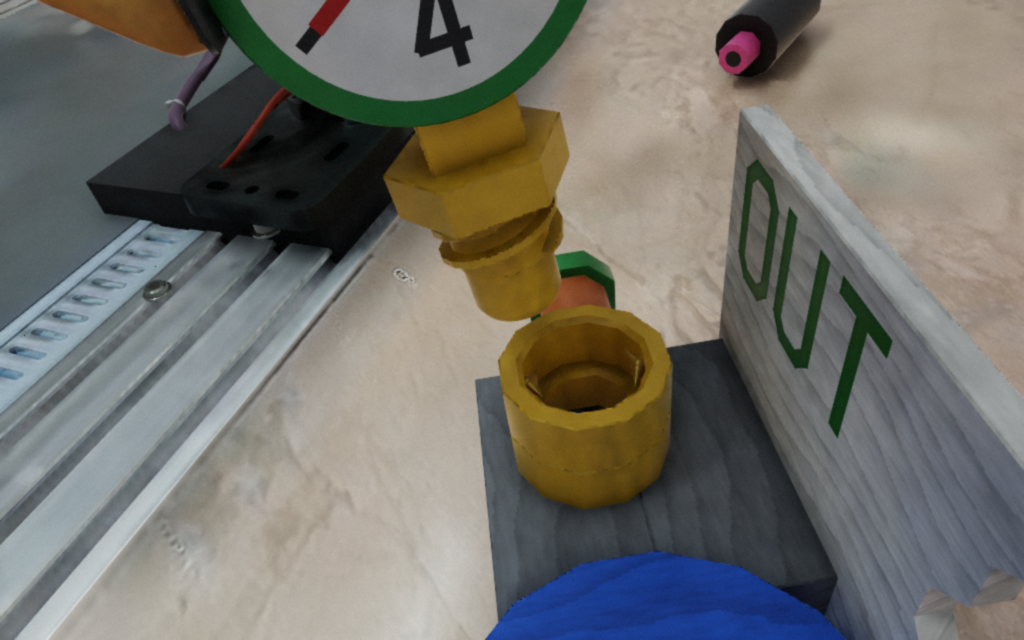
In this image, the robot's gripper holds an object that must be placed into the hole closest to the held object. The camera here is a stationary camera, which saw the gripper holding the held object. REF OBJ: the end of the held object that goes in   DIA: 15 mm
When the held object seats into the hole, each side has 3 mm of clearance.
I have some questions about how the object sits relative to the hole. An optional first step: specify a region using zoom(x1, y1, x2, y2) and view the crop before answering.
zoom(320, 10, 870, 560)
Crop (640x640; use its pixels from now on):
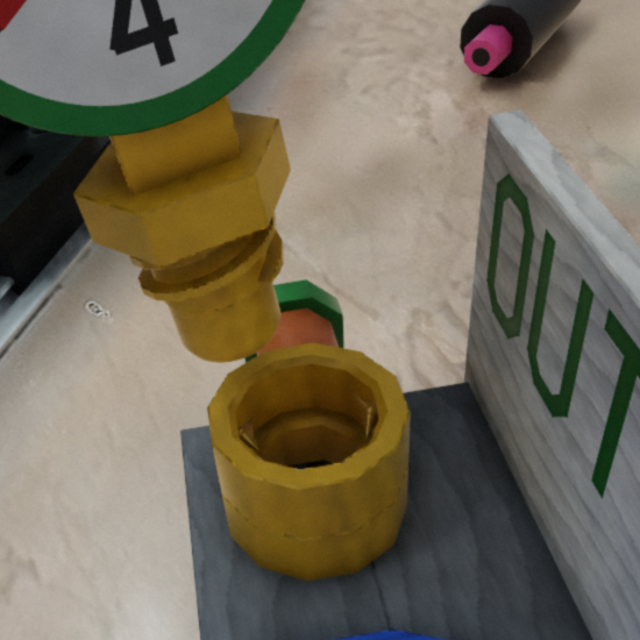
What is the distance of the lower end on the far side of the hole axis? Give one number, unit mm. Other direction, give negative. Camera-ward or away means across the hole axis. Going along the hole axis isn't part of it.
6.8
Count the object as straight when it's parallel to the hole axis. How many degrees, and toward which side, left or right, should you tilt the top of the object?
7 degrees, right
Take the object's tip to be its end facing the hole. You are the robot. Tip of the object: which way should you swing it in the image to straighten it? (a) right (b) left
b
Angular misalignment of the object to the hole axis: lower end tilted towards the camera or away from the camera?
towards
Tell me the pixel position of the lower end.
(233, 333)
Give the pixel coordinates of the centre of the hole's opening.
(305, 408)
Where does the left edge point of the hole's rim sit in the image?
(231, 417)
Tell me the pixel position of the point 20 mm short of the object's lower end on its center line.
(195, 216)
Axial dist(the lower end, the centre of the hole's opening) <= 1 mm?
no
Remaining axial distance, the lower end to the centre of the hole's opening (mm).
10.2 mm
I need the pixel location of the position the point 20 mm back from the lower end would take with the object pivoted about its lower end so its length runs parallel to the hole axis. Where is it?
(215, 217)
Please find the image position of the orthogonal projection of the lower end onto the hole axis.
(301, 357)
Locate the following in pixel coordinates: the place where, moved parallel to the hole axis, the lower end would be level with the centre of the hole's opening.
(241, 384)
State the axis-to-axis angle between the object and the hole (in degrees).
8 degrees
